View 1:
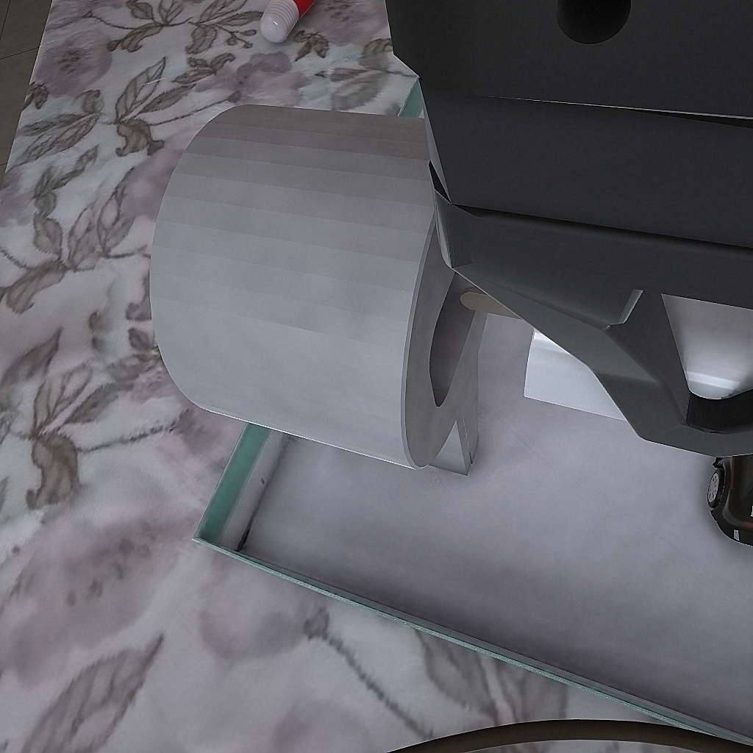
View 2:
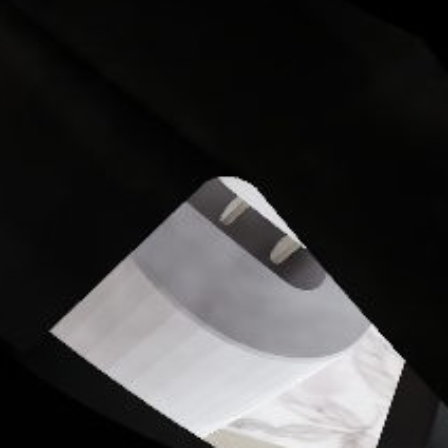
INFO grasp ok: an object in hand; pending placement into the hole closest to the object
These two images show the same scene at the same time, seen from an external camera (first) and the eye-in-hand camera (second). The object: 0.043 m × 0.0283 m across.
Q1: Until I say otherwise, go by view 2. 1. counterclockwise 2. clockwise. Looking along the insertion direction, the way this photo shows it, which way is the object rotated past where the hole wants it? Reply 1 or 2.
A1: 1
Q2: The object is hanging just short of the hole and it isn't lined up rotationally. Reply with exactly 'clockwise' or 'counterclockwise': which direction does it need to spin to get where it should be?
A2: clockwise
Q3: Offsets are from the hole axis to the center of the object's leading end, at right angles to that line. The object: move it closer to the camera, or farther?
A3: Farther
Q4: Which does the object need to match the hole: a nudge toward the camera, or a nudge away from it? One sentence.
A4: It needs a nudge away from the camera.
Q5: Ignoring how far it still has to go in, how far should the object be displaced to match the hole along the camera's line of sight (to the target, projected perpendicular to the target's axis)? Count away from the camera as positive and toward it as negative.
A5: +15 mm
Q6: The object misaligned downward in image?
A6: Yes
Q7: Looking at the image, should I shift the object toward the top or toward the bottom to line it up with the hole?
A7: Shift it toward the top of the image.
